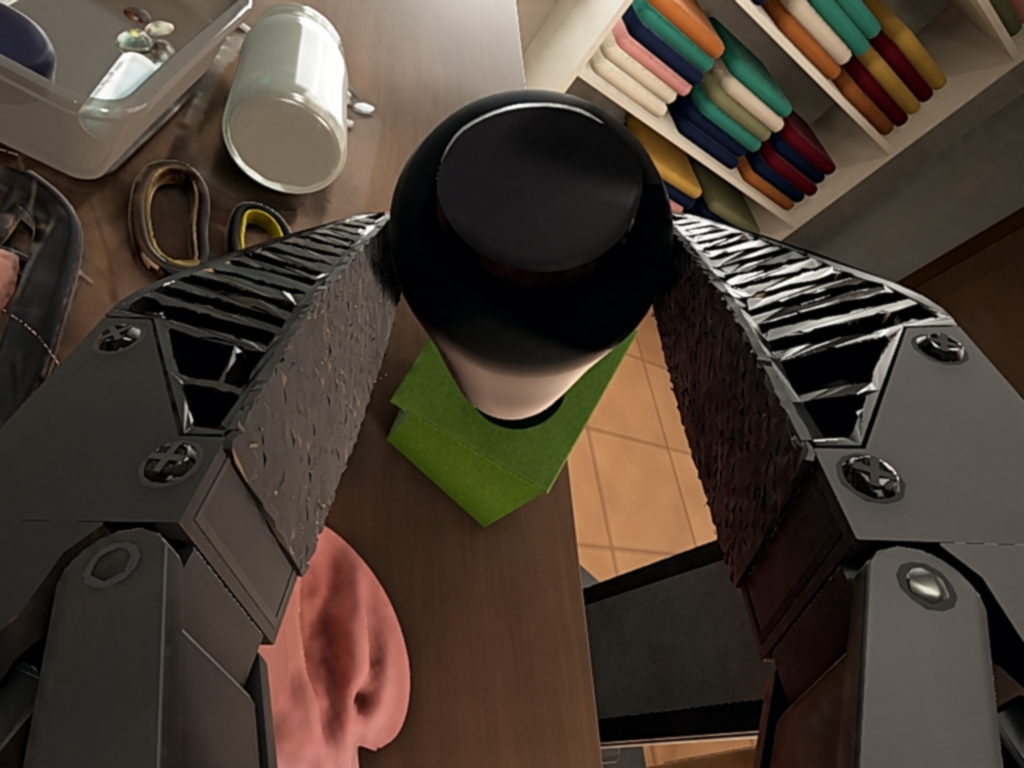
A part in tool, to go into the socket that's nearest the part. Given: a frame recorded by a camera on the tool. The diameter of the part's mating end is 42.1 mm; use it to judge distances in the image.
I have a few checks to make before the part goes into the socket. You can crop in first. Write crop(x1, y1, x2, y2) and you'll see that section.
crop(330, 140, 670, 480)
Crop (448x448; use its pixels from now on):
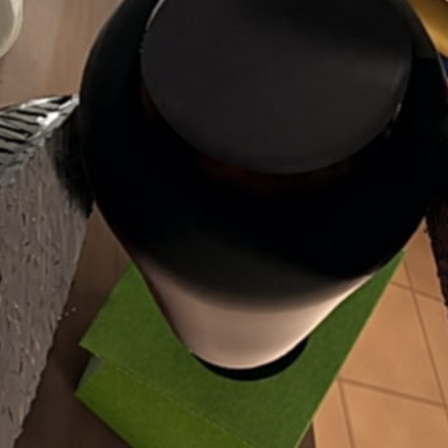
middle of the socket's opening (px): [246, 314]
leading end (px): [236, 305]
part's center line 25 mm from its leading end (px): [239, 285]
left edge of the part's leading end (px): [172, 305]
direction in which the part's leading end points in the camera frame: [-0.04, 0.19, 0.98]
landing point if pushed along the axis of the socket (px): [238, 319]
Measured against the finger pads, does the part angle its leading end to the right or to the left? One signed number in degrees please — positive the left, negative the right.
3.9
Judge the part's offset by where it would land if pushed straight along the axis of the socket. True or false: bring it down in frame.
False
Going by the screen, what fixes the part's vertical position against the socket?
Bring it higher
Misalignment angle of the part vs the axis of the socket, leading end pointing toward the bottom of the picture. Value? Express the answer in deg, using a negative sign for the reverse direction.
0.6
